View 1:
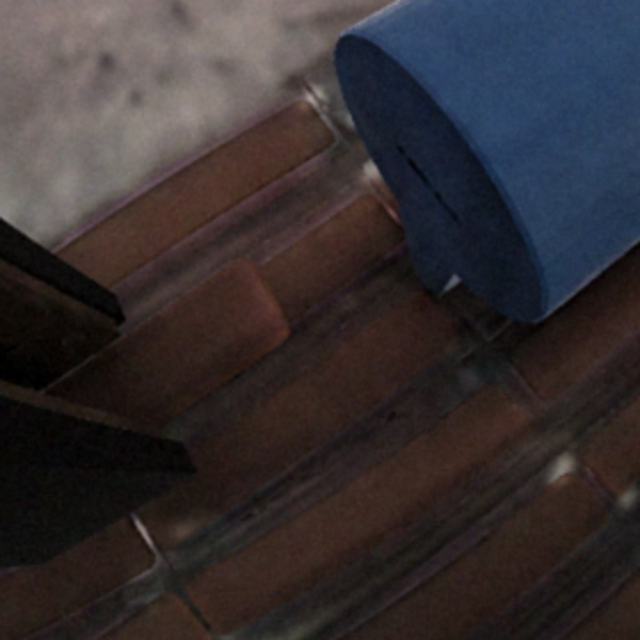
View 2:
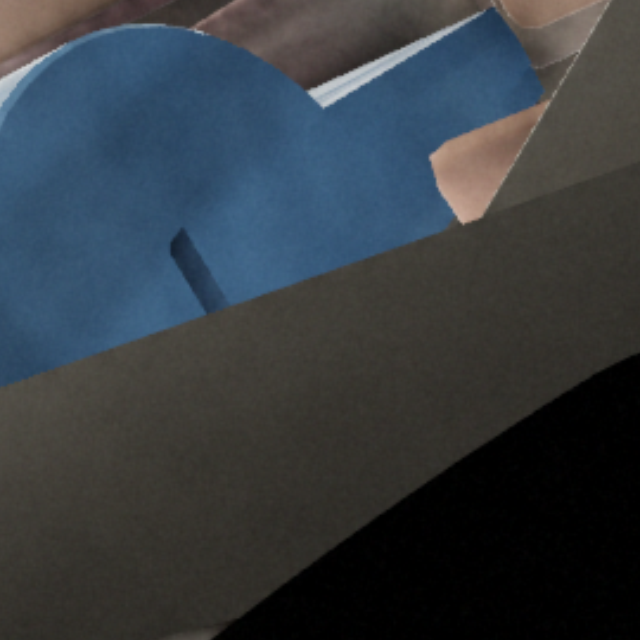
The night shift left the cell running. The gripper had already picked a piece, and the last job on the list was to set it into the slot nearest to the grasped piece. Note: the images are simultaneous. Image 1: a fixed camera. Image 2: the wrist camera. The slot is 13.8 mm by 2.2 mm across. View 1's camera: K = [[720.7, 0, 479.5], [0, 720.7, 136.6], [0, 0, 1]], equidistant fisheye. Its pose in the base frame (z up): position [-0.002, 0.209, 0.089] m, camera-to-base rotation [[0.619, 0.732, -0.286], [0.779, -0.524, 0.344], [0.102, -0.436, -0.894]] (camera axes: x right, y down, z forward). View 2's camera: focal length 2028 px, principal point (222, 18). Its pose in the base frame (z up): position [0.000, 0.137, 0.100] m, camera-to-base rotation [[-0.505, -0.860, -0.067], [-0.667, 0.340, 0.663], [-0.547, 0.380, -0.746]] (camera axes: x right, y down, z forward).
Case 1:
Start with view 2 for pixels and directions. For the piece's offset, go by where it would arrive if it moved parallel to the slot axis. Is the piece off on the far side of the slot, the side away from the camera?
No

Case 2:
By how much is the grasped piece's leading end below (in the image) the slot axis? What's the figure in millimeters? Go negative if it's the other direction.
0.3

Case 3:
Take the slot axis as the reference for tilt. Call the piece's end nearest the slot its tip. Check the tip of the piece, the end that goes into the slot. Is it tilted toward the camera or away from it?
Toward the camera

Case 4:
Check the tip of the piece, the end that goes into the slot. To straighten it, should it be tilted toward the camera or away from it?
Away from it

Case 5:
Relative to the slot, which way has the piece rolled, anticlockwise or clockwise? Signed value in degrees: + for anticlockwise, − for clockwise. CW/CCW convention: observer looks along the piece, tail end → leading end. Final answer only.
12

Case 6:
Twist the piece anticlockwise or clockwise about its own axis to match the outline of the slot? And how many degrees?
clockwise, 12°
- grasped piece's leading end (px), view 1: (269, 289)
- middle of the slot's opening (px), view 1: (428, 185)
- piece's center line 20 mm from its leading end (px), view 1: (133, 380)
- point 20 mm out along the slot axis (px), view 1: (290, 278)
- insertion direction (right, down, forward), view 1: [0.78, -0.52, 0.34]
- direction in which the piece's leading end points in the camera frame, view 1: [0.82, -0.55, 0.19]
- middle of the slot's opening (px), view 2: (227, 323)
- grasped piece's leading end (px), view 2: (471, 240)
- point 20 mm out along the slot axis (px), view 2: (454, 241)
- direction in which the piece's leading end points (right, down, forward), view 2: [-0.77, 0.35, 0.54]
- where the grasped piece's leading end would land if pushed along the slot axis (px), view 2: (207, 335)
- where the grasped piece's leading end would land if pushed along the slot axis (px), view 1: (430, 180)
